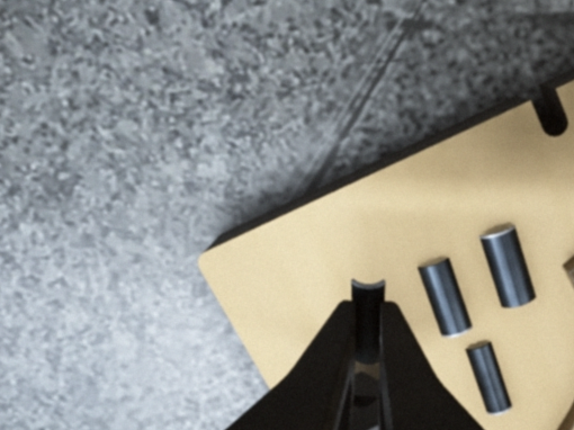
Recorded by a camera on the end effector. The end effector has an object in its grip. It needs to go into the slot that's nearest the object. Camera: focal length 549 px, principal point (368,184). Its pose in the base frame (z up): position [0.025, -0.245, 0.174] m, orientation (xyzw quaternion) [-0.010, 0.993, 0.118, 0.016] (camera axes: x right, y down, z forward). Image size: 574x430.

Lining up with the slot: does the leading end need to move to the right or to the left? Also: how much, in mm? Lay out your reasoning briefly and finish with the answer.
Leading end at (367,360), slot at (360,401)
Gap along the axis ≈ 8.3 mm
Pushed straight in, it lands at (367,384)
Its miss has a component of 7.8 px to the right
Scale that way ≈ 4.43 px/mm
Offset = 7.8 / 4.43 = 1.8 mm
Final answer: Left, 1.8 mm
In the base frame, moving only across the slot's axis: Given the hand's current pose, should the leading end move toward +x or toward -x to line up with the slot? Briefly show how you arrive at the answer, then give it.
Move to the right ≈ -1.8 mm, along [-1.00, -0.02, -0.04]
Move away from the viewer ≈ -4.4 mm, along [0.04, -0.36, -0.93]
x: -1.8 × -1.0 + -4.4 × 0.04 = 1.6 mm
Final answer: +x
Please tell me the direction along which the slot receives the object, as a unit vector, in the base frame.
[0.00, 0.93, -0.36]
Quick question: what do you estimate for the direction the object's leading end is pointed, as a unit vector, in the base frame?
[0.00, 0.93, -0.36]
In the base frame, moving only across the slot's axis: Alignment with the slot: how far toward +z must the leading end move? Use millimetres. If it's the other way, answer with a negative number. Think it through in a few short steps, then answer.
Move to the right ≈ -1.8 mm, along [-1.00, -0.02, -0.04]
Move away from the viewer ≈ -4.4 mm, along [0.04, -0.36, -0.93]
z: -1.8 × -0.04 + -4.4 × -0.93 = 4.2 mm
Final answer: +4.2
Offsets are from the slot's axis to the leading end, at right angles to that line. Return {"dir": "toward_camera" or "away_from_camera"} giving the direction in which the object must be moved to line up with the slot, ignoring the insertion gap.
{"dir": "toward_camera"}
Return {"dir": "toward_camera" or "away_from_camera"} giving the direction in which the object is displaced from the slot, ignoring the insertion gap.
{"dir": "away_from_camera"}
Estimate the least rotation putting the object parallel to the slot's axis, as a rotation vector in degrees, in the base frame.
[1, 0, 0]
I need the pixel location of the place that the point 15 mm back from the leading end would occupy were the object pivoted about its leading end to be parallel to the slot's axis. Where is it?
(368,313)
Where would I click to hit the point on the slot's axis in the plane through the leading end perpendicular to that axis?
(359,377)
